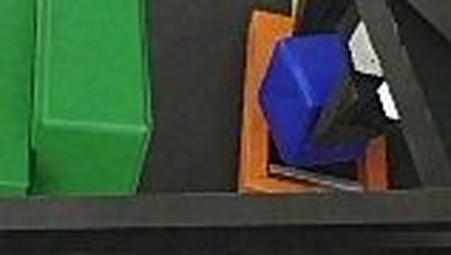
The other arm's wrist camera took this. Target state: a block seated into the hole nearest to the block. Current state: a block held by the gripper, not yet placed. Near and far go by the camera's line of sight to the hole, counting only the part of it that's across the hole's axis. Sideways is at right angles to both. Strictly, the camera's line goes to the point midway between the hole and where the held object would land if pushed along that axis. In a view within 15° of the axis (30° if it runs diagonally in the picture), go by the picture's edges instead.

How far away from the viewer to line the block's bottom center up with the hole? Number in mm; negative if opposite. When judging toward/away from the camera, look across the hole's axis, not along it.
2
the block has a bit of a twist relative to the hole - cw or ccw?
ccw
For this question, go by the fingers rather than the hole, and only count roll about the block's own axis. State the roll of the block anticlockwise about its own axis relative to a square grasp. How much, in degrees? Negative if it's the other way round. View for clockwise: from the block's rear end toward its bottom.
11
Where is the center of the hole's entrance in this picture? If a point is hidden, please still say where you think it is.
x=317, y=138
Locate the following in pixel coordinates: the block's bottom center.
x=307, y=129
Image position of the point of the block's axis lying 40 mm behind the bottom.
x=333, y=67
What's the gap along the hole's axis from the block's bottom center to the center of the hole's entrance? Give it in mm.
5 mm
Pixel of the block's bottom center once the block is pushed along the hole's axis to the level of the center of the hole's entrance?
x=304, y=137
